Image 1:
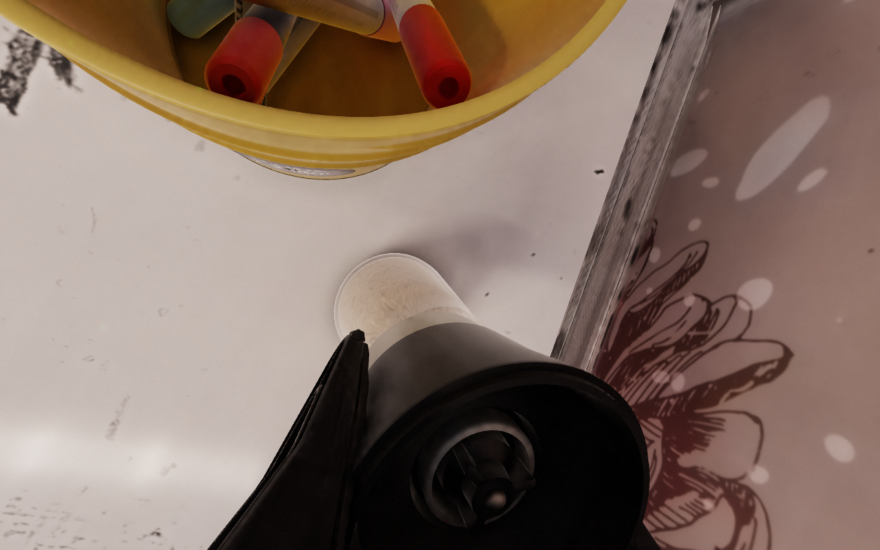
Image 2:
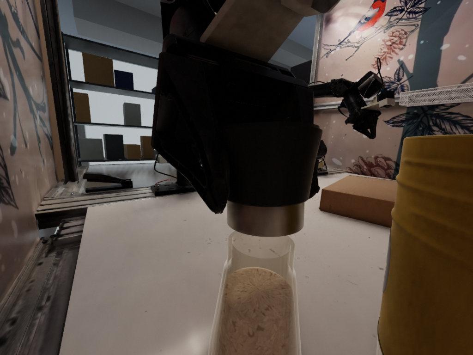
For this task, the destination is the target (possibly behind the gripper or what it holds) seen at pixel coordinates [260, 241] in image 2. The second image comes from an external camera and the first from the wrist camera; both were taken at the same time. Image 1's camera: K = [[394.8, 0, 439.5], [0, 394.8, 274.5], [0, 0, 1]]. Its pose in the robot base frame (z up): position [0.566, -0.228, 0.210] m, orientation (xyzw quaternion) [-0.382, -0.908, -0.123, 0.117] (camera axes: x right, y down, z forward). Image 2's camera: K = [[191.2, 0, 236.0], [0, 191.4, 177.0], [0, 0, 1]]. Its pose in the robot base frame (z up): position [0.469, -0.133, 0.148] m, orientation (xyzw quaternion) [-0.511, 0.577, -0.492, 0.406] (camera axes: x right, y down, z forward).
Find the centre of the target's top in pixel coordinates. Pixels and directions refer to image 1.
[441, 364]
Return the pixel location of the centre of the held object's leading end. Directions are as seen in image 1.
[431, 383]
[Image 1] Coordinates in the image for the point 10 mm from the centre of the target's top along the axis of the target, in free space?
[451, 375]
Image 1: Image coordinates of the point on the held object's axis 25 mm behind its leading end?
[456, 430]
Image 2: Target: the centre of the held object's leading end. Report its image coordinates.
[264, 221]
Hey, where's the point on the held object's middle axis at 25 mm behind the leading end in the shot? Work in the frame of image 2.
[264, 181]
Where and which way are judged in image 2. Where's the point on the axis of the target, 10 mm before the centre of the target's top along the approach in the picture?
[261, 225]
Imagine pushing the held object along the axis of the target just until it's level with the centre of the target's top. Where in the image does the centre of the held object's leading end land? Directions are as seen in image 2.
[263, 235]
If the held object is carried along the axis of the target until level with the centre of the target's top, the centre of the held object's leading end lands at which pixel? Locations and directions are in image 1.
[422, 371]
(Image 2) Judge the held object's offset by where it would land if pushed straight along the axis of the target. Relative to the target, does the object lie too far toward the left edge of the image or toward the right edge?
It lies too far toward the right edge.
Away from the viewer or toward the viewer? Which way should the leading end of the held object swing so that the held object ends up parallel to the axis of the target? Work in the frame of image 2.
Away
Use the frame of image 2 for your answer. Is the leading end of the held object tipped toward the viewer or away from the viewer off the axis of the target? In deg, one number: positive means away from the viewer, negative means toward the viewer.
-4
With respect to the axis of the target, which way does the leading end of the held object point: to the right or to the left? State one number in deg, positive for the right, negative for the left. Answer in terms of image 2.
3
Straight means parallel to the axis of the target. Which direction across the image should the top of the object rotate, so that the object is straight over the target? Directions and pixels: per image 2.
Right
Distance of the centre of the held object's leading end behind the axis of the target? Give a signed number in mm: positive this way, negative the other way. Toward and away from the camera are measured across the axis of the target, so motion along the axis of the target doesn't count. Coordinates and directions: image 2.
6.7
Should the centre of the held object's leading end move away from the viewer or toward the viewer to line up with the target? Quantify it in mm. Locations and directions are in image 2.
Toward, 6.7 mm
